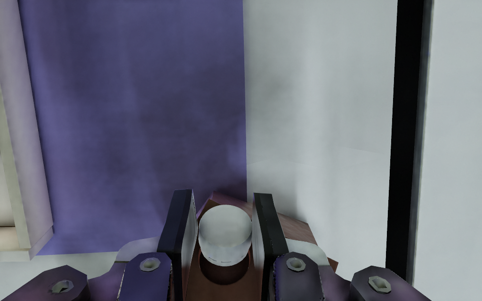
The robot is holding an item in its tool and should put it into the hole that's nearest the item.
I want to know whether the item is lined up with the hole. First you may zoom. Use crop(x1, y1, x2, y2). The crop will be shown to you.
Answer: crop(160, 181, 280, 301)
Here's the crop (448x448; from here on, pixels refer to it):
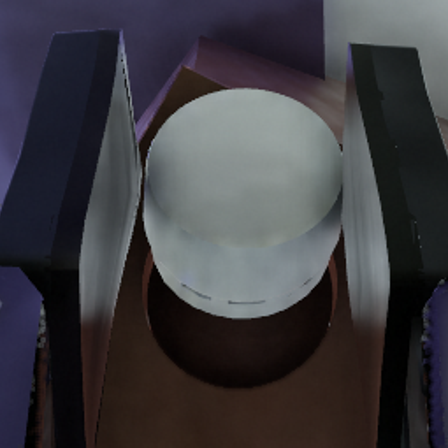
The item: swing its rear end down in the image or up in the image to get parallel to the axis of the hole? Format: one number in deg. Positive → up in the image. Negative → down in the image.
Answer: -22.3
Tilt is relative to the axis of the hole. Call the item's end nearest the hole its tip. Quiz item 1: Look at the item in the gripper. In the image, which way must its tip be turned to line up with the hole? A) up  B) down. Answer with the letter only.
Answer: A
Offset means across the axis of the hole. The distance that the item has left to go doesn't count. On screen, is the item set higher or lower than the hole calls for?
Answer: higher
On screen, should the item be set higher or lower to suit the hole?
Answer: lower
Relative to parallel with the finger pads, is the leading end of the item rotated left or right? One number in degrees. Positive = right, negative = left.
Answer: -1.1
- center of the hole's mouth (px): (240, 283)
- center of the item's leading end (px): (241, 236)
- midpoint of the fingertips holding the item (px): (246, 121)
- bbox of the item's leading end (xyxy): [150, 162, 332, 319]
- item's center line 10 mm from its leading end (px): (245, 182)
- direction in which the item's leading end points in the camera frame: [-0.07, 0.77, 0.64]
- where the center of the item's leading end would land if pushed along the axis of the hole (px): (241, 251)
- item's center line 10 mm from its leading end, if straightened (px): (242, 216)
